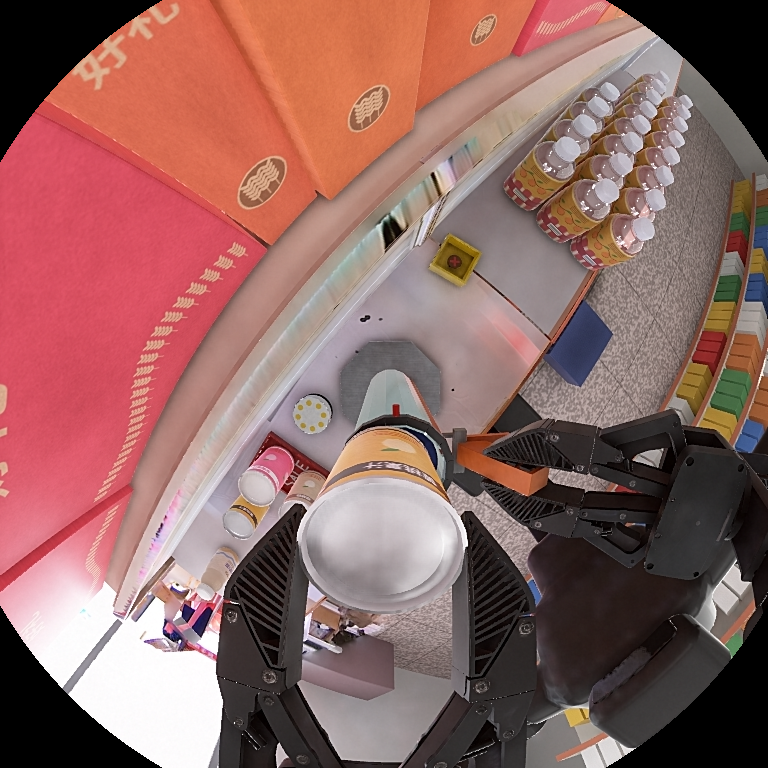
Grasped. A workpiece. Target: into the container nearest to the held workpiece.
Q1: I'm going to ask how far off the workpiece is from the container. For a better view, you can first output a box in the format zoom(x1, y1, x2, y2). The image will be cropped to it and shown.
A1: zoom(290, 330, 570, 610)
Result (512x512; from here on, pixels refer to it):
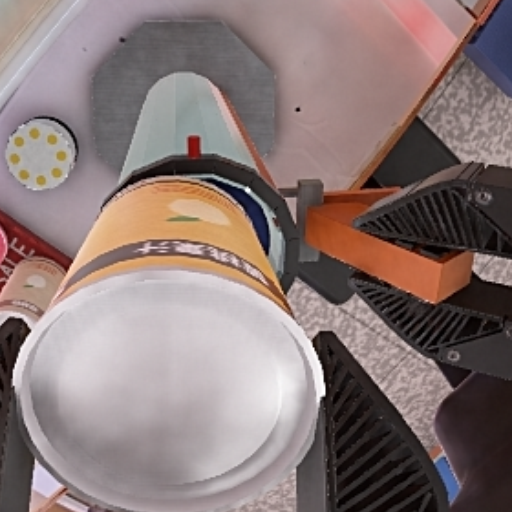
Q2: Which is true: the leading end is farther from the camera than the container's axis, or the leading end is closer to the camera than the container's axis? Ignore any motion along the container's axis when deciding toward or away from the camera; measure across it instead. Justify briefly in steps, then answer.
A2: Leading end at (172, 260), container at (195, 260)
Gap along the axis ≈ 8.8 mm
Pushed straight in, it lands at (172, 250)
Its miss has a component of 10.7 px closer to the camera
Scale that way ≈ 2.45 px/mm
Offset = 10.7 / 2.45 = 4.4 mm
Answer: closer
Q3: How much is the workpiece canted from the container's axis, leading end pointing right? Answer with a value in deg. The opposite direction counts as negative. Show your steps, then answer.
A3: Leading end at (172, 260)
50 mm back along its center line: (170, 322)
If it were straight, that would be at (171, 341)
The difference has a component of 0.2 px left
At about 3.78 px/mm, that's 0.2 / 3.78 = 0.1 mm
Its tail end leans asin(0.1 / 50) = 0° that way
Answer: 0
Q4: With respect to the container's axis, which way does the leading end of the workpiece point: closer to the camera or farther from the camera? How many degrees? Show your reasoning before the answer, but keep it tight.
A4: Leading end at (172, 260)
50 mm back along its center line: (170, 322)
If it were straight, that would be at (171, 341)
The difference has a component of 18.4 px closer to the camera
At about 3.07 px/mm, that's 18.4 / 3.07 = 6.0 mm
Its tail end leans asin(6.0 / 50) = 7° that way, so its leading end points farther from the camera
Answer: farther, 7°
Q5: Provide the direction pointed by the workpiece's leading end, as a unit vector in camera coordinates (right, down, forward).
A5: [0.01, -0.05, 1.00]
